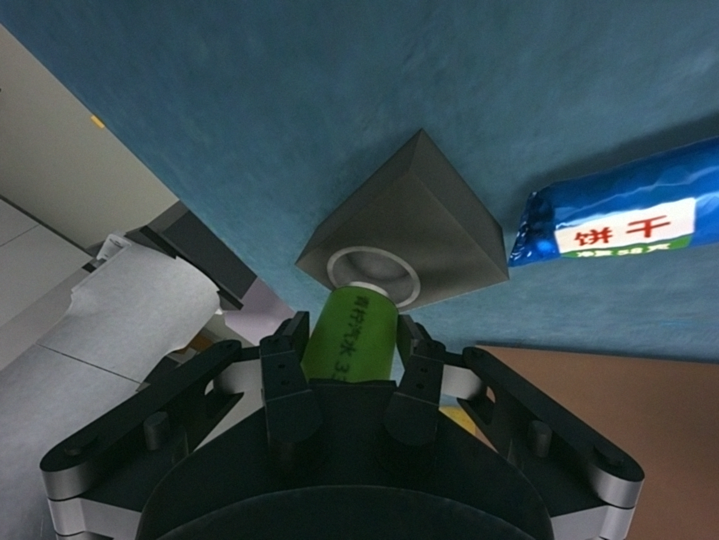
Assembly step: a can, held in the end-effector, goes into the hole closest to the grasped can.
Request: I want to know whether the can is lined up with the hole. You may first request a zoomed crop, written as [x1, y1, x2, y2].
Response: [260, 180, 480, 400]
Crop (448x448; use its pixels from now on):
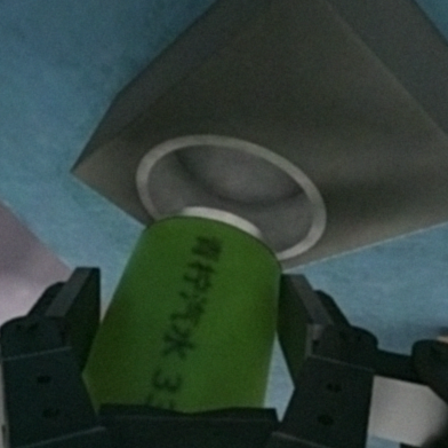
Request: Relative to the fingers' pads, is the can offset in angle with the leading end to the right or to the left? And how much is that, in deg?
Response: 14° right
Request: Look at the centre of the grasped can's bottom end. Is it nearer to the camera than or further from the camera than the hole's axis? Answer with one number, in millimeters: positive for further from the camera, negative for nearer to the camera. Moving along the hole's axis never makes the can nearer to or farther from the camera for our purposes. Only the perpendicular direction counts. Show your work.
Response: Leading end at (212, 251), hole at (227, 206)
Gap along the axis ≈ 6.5 mm
Pushed straight in, it lands at (216, 237)
Its miss has a component of 32.6 px further from the camera
Scale that way ≈ 1.56 px/mm
Offset = 32.6 / 1.56 = 20.9 mm
Final answer: 20.9
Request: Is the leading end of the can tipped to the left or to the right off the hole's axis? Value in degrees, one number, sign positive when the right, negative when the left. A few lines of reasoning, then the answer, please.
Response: Leading end at (212, 251)
50 mm back along its center line: (174, 382)
If it were straight, that would be at (170, 385)
The difference has a component of 3.1 px to the right
At about 3.27 px/mm, that's 3.1 / 3.27 = 0.9 mm
Its back end leans asin(0.9 / 50) = 1° that way, so its leading end points to the left
Final answer: -1
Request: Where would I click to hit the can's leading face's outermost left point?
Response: (149, 232)
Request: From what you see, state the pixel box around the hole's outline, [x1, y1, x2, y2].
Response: [146, 144, 313, 255]
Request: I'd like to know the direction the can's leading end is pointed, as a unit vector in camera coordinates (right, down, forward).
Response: [0.24, -0.69, 0.68]
